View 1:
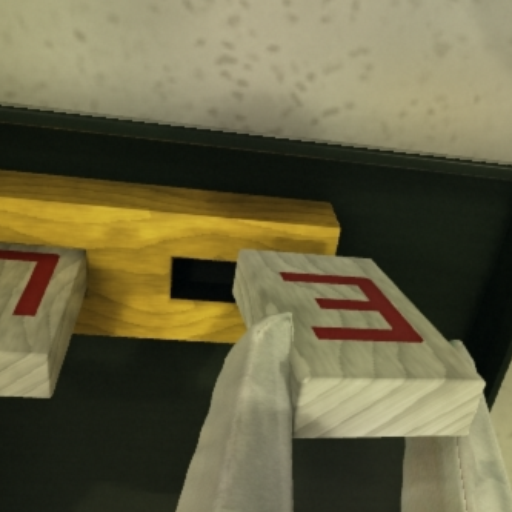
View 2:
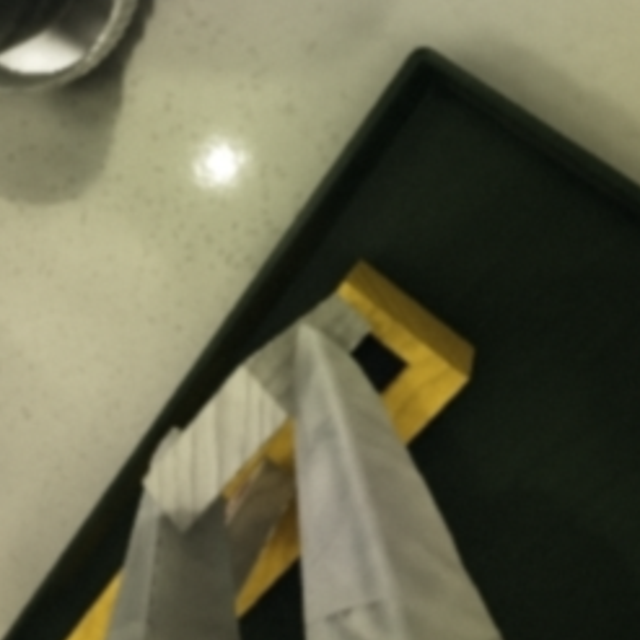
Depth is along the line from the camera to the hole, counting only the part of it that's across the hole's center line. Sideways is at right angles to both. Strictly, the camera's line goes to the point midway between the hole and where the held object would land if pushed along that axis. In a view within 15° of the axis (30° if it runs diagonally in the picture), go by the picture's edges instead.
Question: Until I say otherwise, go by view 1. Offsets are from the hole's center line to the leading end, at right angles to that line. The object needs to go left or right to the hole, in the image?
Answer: Left
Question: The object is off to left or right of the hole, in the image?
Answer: Right
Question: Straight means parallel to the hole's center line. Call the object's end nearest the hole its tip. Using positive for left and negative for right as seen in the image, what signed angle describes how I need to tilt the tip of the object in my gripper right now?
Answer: -9.0°
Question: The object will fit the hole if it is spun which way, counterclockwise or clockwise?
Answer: counterclockwise
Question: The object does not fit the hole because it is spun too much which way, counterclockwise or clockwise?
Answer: clockwise
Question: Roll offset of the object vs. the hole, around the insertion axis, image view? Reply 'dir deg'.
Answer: cw 2.8
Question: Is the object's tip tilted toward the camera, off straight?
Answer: No.
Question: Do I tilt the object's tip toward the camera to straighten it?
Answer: Yes.
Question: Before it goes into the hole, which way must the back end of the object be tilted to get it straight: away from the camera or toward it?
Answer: The back end must be tilted 4.1° away from the camera.
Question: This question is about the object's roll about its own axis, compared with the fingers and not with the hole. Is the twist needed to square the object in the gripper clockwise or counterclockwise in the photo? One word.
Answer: clockwise
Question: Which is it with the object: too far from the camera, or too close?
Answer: Too close to the camera, 11.1 mm.
